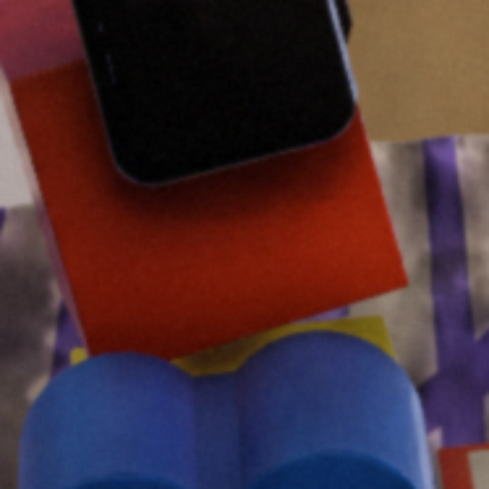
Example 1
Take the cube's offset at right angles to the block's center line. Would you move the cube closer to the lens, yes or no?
Yes
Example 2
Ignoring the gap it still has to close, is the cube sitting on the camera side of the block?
No
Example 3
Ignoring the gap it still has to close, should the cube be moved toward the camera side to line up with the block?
Yes
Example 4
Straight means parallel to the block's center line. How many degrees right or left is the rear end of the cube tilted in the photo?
10° left.
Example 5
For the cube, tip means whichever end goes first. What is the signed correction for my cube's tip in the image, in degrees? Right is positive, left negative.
-10°
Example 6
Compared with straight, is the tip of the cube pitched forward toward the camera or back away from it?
The tip is pitched back away from the camera.
